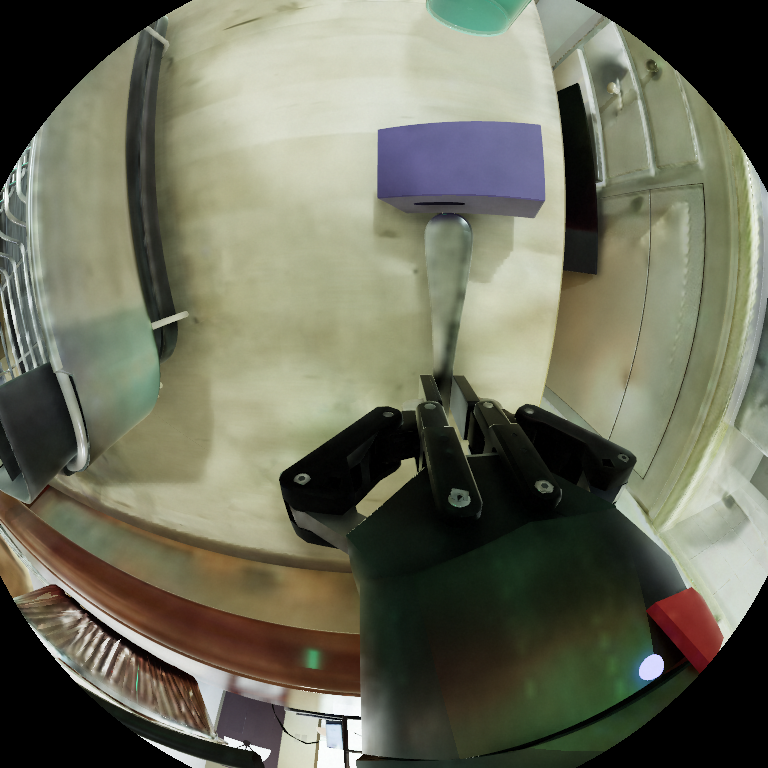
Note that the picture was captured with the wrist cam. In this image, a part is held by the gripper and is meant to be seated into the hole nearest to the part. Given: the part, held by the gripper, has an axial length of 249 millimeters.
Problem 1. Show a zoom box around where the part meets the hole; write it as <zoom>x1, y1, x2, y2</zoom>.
<zoom>320, 180, 520, 380</zoom>
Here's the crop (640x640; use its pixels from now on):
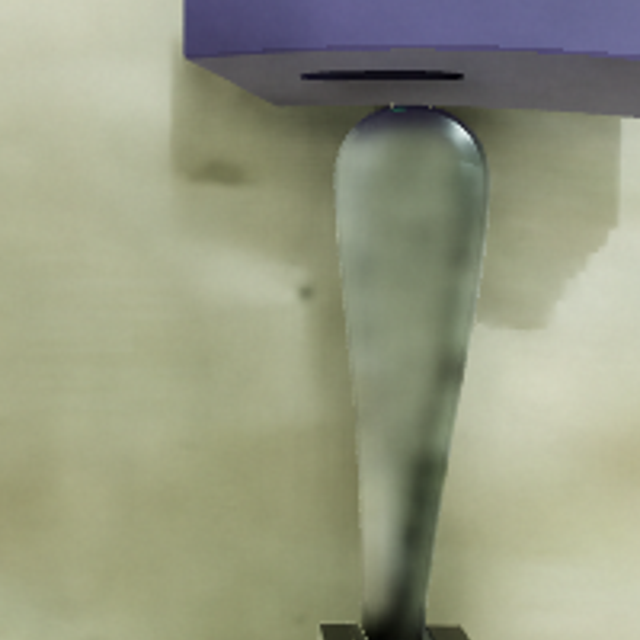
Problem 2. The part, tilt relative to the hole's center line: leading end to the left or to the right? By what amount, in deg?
0°
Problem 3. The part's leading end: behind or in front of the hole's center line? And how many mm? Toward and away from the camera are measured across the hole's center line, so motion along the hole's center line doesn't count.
Can't tell exactly from this view: probably between 2.0 mm behind and 13.0 mm behind. A closer look or another angle would help.
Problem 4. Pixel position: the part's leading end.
[412, 104]
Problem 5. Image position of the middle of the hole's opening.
[380, 75]
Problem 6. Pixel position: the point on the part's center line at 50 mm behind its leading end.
[405, 408]
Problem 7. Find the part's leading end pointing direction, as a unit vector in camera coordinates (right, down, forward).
[-0.01, -0.91, -0.41]
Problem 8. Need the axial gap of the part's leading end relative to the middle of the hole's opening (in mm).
3.9 mm
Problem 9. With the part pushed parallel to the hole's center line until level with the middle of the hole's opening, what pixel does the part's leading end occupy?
[412, 82]
